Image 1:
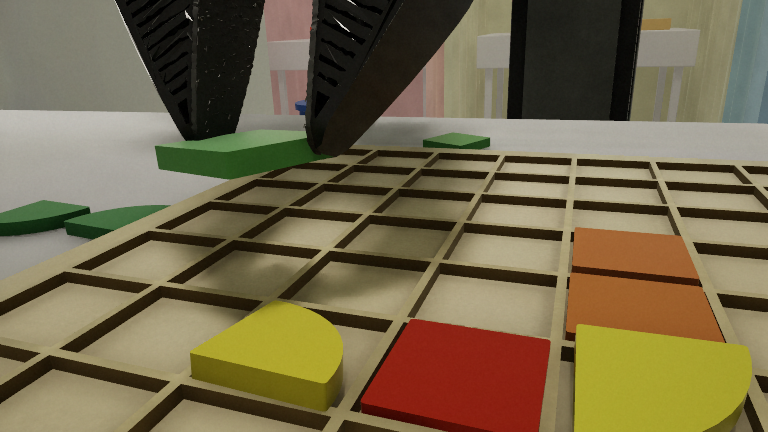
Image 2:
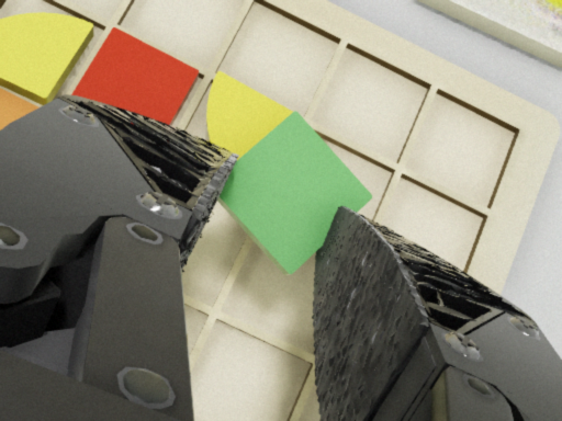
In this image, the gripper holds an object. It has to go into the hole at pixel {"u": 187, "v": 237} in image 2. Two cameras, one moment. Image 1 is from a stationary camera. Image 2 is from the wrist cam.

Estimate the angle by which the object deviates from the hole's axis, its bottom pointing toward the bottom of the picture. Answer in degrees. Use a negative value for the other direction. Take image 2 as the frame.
-4.3
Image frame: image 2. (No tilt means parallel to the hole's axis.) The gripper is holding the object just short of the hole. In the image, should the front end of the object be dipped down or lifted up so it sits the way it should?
down
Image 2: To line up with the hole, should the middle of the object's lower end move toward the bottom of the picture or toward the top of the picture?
down
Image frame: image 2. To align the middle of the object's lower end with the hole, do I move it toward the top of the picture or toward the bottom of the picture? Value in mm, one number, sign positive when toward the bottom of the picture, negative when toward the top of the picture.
4.8
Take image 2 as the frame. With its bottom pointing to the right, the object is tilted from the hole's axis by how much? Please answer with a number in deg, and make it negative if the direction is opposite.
-1.4
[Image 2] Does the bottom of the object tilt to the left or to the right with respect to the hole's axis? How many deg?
1.4 degrees left
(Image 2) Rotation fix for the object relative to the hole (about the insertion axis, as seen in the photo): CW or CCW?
CCW
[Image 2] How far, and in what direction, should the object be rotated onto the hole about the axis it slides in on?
21.7 degrees counterclockwise
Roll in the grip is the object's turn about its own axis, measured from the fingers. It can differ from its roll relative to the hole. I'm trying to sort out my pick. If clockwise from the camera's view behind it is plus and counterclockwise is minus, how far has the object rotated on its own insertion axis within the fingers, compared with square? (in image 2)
23.1°
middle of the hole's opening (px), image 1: (358, 278)
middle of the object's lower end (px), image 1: (249, 162)
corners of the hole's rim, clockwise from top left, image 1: (276, 298), (329, 250), (432, 261), (397, 316)
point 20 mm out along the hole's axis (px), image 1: (354, 198)
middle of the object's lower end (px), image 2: (288, 194)
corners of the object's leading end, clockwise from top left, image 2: (206, 189), (291, 115), (366, 200), (286, 276)
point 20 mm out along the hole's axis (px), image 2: (191, 221)
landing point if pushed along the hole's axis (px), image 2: (267, 222)
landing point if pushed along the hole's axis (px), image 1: (264, 294)
